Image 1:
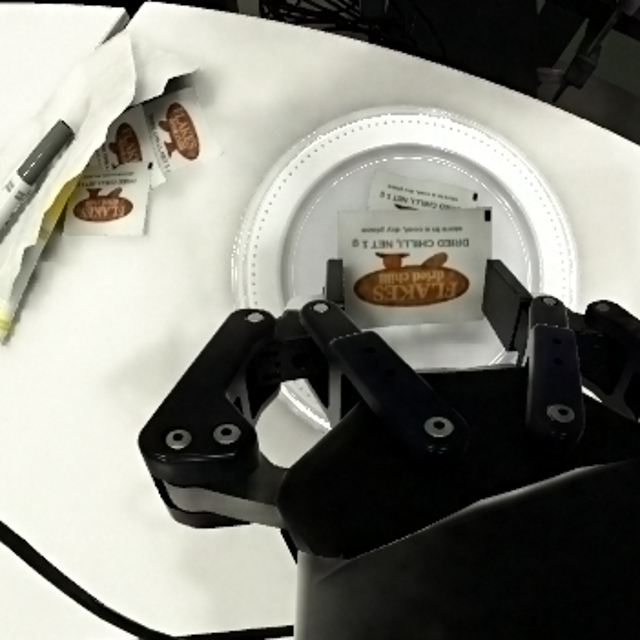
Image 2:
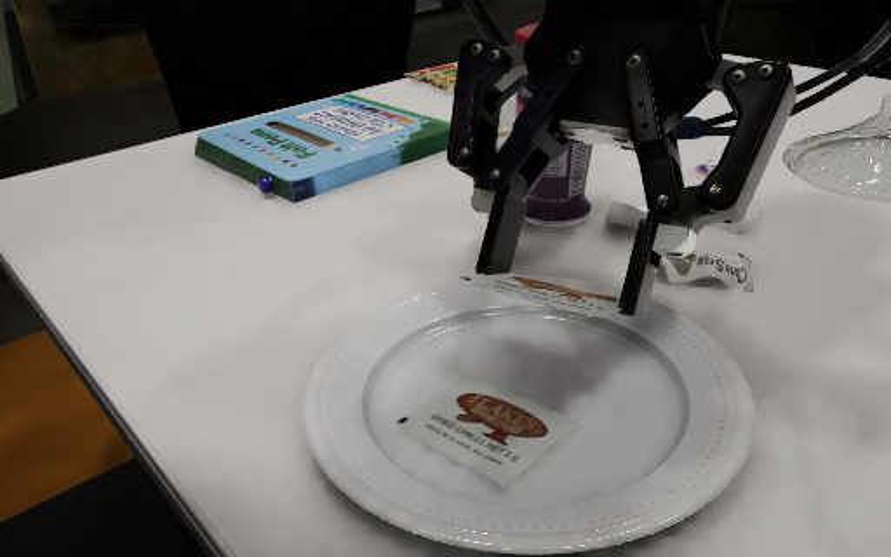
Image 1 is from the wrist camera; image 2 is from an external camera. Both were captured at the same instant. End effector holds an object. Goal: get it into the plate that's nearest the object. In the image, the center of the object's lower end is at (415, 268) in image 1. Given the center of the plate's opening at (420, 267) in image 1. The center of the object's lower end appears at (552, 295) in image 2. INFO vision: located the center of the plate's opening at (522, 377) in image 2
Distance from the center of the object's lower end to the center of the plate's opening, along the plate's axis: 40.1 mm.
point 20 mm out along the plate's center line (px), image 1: (428, 259)
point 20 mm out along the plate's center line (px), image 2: (522, 339)
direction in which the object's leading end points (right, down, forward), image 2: [-0.13, 0.97, 0.19]
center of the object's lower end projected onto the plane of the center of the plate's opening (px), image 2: (550, 375)
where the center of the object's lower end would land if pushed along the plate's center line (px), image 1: (400, 282)
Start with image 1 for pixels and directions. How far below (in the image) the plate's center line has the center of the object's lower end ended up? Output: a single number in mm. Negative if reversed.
+7.6
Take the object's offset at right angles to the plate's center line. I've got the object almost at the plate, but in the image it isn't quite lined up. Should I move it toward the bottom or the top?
top
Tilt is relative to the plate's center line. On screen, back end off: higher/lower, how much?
Lower, 20.3°
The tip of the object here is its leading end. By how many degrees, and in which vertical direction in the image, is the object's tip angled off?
20.3° up
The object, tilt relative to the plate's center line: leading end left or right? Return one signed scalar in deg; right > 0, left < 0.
-0.2
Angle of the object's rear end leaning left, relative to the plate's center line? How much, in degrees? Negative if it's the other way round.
-0.2
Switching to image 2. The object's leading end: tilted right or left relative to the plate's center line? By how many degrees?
8.4 deg left
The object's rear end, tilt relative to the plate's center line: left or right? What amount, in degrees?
8.4 deg right
